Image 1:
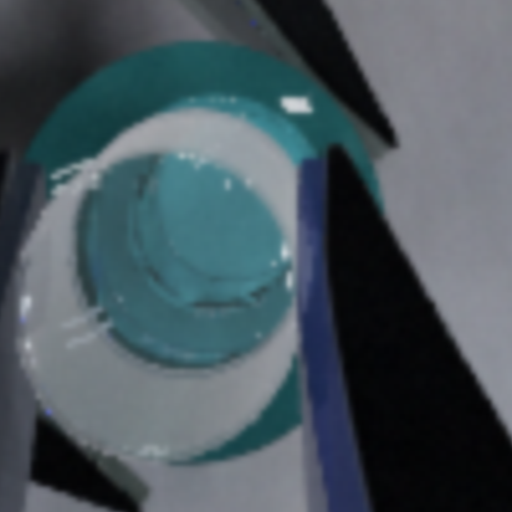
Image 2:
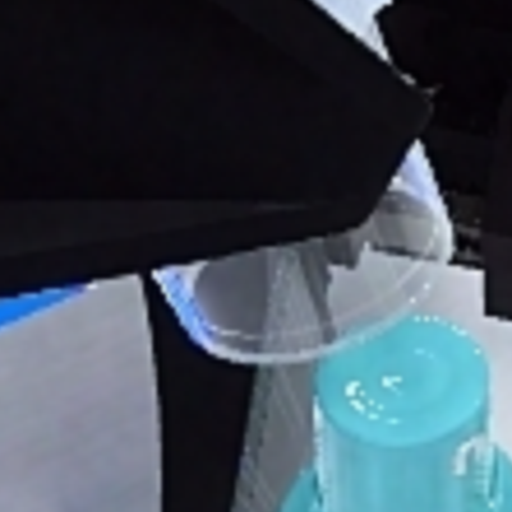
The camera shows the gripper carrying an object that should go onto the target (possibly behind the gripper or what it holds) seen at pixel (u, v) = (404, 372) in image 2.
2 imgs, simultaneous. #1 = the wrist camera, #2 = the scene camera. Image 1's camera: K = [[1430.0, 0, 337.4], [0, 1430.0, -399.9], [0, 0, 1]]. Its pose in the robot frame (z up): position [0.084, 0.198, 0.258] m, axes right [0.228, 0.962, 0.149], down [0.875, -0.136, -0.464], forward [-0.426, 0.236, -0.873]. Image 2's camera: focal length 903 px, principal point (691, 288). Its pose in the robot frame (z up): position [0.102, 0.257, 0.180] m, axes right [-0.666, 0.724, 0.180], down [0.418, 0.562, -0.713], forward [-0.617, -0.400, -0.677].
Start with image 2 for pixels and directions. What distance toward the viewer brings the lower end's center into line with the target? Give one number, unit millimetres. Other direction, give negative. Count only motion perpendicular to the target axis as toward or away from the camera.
2.9
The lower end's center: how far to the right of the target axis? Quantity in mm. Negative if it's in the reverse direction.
-5.5
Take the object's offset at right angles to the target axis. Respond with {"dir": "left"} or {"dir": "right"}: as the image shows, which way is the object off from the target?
{"dir": "left"}
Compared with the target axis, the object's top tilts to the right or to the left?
left
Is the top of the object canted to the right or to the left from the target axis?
left
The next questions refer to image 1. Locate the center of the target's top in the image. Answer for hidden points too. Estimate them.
(235, 195)
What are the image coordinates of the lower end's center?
(191, 240)
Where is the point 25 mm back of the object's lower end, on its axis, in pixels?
(157, 301)
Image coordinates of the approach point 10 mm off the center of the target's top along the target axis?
(245, 183)
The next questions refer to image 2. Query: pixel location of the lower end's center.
(320, 264)
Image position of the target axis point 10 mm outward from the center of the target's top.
(399, 288)
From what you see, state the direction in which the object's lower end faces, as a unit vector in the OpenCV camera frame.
[0.08, 0.72, 0.69]
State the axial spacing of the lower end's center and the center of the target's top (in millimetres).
10.4 mm
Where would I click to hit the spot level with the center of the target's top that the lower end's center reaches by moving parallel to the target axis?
(332, 354)
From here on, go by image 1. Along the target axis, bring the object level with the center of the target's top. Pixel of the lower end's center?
(184, 249)
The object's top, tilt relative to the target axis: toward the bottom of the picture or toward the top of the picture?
down
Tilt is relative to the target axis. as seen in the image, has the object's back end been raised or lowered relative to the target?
it's been lowered.
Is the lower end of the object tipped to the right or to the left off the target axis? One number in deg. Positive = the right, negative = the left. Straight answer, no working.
8
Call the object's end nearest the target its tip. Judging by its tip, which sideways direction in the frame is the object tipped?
Right
